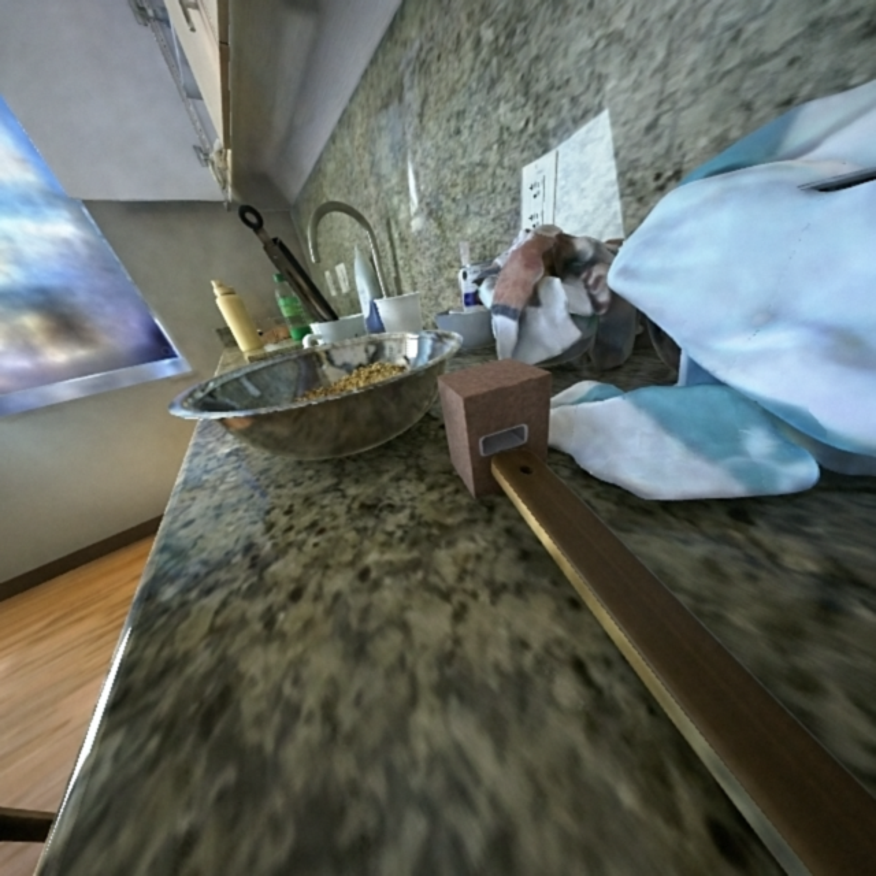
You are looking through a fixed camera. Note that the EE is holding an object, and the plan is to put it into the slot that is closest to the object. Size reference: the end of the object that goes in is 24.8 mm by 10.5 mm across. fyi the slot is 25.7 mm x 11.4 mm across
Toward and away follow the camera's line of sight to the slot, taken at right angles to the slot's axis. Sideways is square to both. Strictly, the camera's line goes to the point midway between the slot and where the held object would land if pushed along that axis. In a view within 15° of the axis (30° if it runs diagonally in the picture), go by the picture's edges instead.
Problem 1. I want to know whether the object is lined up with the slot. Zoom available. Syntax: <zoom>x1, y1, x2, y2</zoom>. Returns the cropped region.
<zoom>440, 400, 670, 630</zoom>
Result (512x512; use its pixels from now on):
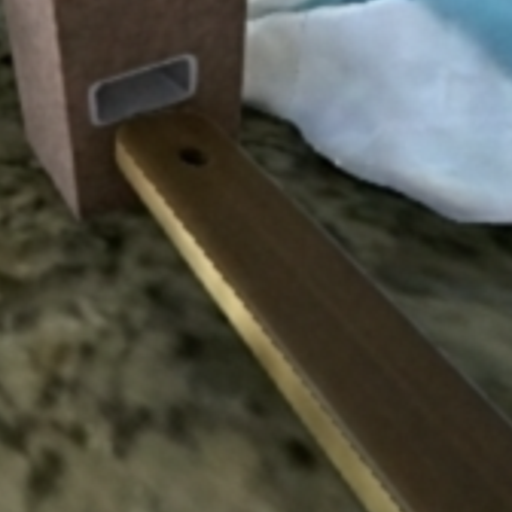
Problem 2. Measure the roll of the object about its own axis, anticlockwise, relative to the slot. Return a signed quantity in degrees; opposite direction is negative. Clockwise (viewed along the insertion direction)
-8
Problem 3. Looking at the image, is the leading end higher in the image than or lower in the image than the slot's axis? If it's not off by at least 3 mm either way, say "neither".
lower
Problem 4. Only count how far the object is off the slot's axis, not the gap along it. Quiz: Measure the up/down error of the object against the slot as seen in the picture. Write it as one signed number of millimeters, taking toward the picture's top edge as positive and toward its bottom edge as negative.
-5.3 mm
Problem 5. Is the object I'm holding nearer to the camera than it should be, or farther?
It's farther than it should be.
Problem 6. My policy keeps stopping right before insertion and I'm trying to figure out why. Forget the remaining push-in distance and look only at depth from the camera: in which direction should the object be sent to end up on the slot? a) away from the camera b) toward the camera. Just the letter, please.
b
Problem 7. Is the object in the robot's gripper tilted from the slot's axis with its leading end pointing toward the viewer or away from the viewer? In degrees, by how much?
0 deg
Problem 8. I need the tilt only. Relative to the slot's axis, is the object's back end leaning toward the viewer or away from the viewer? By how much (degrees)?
0 deg
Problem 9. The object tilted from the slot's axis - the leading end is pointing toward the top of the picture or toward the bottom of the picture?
up
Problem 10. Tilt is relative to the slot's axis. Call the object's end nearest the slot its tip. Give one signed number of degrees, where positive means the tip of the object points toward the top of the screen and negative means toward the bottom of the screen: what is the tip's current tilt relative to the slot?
4
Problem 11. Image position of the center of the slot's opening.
(144, 90)
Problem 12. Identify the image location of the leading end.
(150, 126)
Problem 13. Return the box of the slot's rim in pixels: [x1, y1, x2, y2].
[94, 55, 190, 125]
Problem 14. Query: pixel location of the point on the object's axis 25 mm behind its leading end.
(204, 190)
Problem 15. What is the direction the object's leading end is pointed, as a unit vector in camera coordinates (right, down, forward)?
[-0.24, -0.49, 0.83]
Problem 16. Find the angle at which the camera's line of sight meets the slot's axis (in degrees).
42 deg
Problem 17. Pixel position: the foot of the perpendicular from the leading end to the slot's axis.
(148, 94)
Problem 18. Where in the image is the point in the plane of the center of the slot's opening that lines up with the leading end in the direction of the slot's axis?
(146, 122)
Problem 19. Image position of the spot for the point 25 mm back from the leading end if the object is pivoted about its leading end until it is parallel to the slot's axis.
(210, 185)
